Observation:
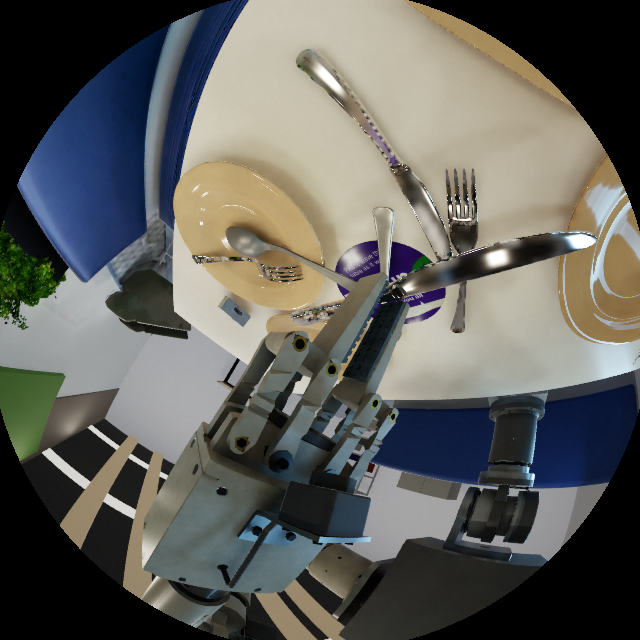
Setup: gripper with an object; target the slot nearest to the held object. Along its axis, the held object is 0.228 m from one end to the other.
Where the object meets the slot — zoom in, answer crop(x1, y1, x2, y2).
crop(200, 250, 350, 400)
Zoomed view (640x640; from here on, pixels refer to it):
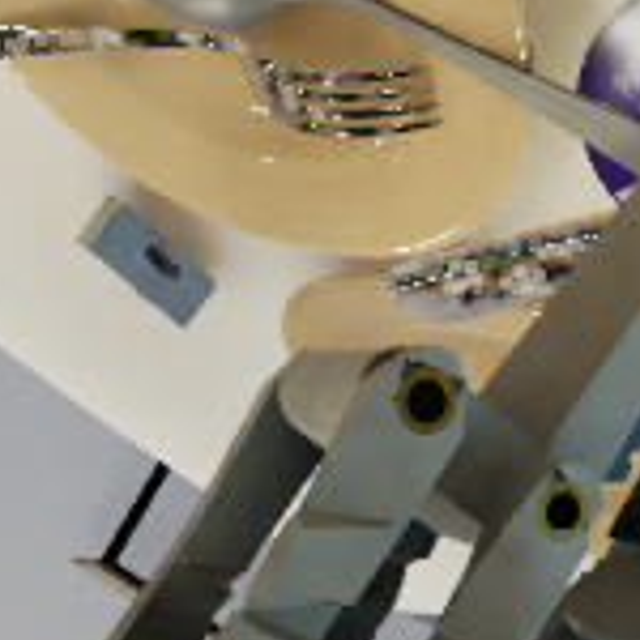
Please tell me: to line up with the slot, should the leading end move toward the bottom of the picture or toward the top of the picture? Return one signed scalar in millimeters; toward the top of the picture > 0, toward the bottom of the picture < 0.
-11.6
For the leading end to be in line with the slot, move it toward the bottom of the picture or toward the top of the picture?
Down
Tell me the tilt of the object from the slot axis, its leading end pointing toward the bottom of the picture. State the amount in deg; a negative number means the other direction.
16
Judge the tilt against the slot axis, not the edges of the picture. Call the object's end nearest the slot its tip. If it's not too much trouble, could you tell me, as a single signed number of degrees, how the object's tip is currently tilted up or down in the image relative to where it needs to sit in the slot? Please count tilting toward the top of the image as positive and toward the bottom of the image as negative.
-16°
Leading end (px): (405, 302)
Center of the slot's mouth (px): (163, 263)
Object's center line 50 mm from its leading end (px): (552, 257)
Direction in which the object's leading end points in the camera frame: [-0.61, 0.16, 0.77]
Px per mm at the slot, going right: 2.2
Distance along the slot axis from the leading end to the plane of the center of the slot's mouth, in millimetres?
Unclear when looking along the axis: roughly 226 to 270 mm. A side view would help.
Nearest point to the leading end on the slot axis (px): (408, 353)
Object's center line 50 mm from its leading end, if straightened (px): (536, 336)
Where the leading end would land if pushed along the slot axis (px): (160, 236)
